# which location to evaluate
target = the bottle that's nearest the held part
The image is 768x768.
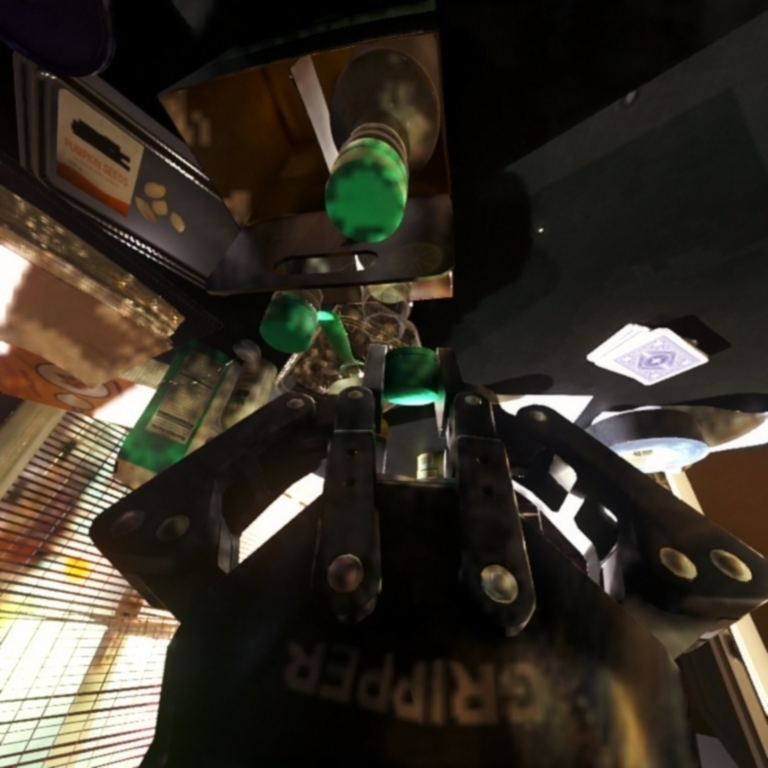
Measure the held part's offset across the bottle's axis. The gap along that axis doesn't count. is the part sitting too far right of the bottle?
yes
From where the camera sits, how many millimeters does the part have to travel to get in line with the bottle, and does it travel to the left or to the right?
14 mm, to the left
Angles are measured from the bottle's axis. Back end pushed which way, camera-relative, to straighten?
Toward the camera.
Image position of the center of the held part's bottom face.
(411,359)
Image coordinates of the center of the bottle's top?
(383,328)
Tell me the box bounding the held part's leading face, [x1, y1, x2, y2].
[383, 345, 439, 371]
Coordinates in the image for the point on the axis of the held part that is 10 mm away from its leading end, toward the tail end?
(410,380)
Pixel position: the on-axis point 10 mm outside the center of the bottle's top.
(381,344)
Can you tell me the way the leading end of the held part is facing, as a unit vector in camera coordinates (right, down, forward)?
[0.06, -0.92, 0.38]
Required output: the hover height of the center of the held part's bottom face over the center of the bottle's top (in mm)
15
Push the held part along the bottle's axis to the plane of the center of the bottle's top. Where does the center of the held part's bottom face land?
(412,334)
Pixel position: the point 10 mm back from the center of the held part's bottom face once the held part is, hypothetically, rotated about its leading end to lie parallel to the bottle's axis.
(410,378)
